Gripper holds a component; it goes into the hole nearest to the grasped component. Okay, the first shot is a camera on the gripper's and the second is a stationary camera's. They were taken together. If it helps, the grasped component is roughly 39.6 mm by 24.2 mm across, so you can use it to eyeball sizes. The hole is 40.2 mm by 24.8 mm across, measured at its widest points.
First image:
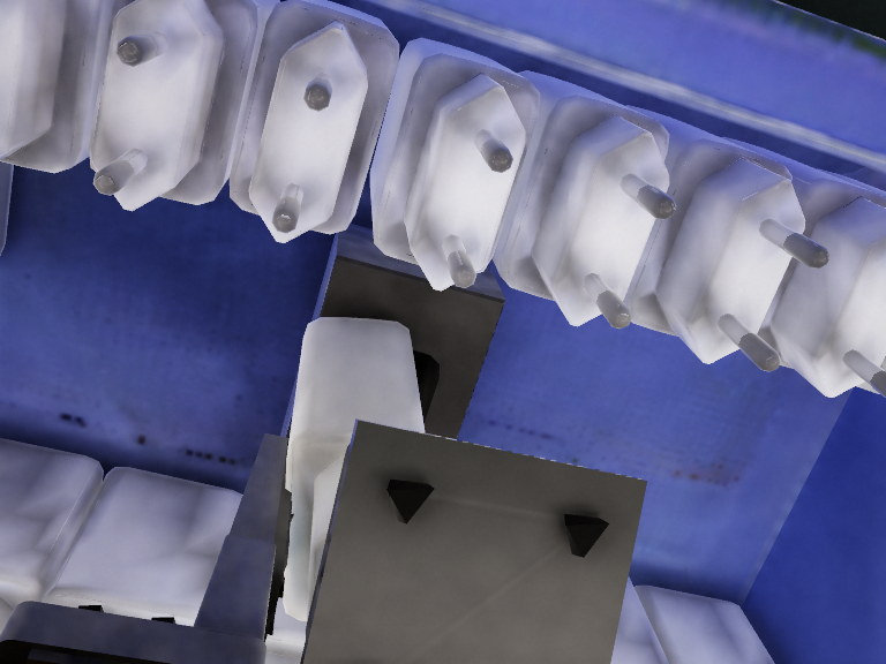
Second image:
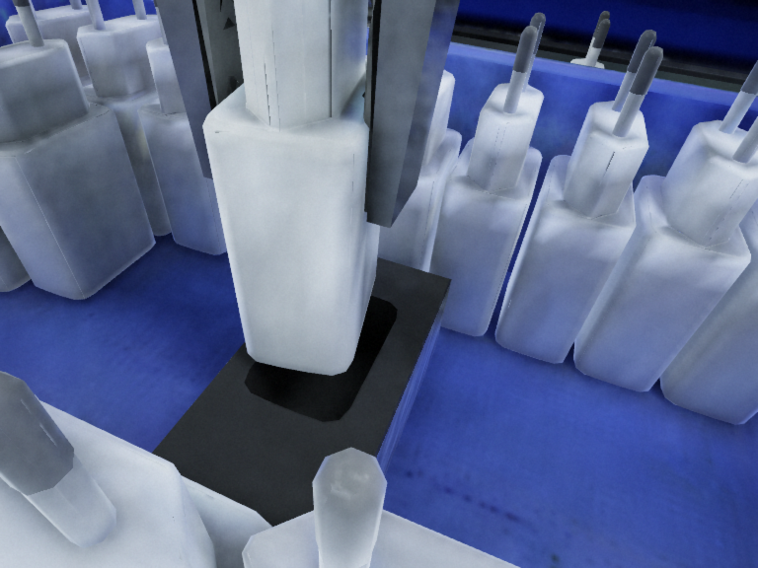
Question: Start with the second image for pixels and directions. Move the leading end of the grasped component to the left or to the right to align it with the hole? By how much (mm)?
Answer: Right, 2.3 mm
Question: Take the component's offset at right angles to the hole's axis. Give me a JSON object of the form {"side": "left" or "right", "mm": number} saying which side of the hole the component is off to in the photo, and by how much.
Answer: {"side": "left", "mm": 2.3}
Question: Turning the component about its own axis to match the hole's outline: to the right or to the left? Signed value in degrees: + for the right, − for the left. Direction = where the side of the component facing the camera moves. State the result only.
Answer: -12
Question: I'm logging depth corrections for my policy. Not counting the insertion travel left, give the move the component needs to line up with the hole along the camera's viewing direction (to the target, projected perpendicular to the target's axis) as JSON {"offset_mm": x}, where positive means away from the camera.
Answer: {"offset_mm": -8.5}
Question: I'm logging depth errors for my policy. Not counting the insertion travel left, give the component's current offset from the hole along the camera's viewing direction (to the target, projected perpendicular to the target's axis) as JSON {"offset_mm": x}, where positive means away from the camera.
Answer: {"offset_mm": 8.5}
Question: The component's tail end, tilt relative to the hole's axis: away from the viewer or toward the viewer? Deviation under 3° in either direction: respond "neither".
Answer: neither
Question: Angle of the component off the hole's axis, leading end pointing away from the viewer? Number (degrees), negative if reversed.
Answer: 1
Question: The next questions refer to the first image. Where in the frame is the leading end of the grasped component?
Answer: (354,395)
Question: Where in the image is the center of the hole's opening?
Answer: (371,420)
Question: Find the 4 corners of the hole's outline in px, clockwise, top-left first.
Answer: (342,331), (446,357), (397,502), (299,480)
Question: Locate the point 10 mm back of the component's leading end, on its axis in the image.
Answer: (354,416)
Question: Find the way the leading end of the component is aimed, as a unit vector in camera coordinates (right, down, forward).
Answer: [-0.09, -0.38, 0.92]
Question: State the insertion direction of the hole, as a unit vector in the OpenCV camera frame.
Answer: [-0.09, -0.37, 0.93]
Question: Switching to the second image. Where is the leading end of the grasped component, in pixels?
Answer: (318,309)
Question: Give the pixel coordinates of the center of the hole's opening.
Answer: (327,342)
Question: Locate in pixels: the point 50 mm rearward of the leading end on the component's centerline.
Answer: (312,112)
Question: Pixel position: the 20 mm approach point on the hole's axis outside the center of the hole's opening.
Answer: (327,280)
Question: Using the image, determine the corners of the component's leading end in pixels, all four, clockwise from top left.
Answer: (295,253), (378,267), (347,382), (240,362)
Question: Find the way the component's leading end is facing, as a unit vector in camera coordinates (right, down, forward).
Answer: [-0.07, 0.73, 0.68]
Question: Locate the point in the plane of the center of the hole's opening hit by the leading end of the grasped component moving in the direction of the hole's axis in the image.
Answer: (318,317)
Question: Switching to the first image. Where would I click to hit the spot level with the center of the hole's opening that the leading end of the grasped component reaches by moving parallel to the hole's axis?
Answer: (354,390)
